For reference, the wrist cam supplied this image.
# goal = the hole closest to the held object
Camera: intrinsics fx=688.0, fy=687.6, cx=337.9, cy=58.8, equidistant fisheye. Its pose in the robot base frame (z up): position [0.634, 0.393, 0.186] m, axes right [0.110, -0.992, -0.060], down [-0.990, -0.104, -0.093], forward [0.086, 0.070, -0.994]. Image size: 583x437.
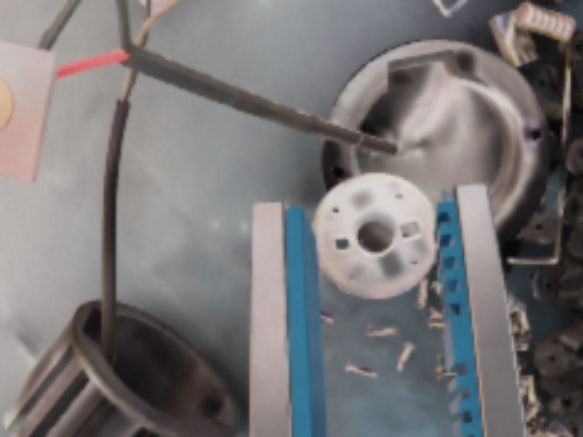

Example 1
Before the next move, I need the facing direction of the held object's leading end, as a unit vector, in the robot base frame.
[0.11, 0.02, -0.99]
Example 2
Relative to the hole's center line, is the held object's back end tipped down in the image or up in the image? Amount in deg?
Can't tell exactly from this view: somewhere between 20° up and 24° down. I'd look again from closer, or from another side.
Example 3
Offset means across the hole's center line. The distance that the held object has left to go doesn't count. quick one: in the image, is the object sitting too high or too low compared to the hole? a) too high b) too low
b
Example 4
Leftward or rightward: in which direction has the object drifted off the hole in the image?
Leftward
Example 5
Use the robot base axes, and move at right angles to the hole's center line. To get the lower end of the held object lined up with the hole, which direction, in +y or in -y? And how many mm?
-y, 11.7 mm
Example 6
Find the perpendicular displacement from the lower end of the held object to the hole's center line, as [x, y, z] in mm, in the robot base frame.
[17.2, -11.7, 0.0]
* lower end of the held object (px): (375, 235)
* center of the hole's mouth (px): (438, 154)
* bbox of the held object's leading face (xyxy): [311, 173, 438, 294]
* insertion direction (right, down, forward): [0.06, 0.09, 0.99]
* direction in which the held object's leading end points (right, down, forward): [0.05, -0.02, 1.00]
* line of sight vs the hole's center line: 5°
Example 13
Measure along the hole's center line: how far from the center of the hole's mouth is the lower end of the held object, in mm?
Hard to tell when looking along the axis: probably 0 to 15 mm. A look from the side would settle it.
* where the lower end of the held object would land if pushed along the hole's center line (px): (375, 227)
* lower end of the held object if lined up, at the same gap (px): (442, 156)
